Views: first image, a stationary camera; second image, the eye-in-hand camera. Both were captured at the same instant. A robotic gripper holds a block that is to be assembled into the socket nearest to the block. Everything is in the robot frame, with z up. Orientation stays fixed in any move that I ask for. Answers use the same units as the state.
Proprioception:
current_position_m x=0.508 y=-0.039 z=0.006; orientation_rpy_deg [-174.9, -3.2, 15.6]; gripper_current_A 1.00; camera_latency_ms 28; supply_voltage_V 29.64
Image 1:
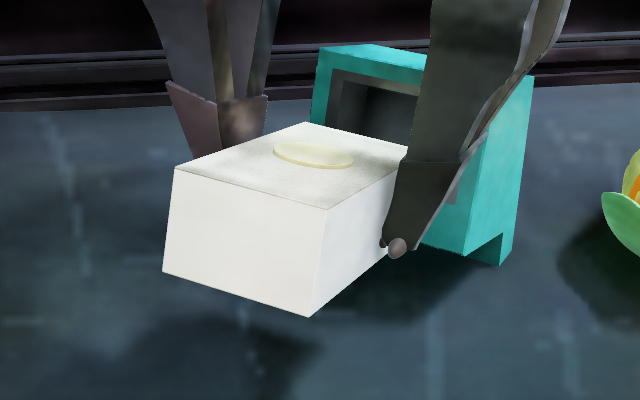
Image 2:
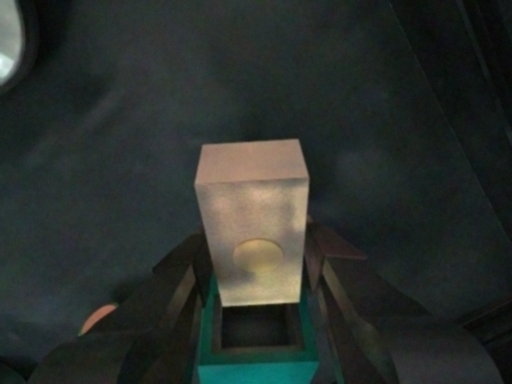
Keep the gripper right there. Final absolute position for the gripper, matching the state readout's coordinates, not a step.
x=0.508 y=-0.039 z=0.006
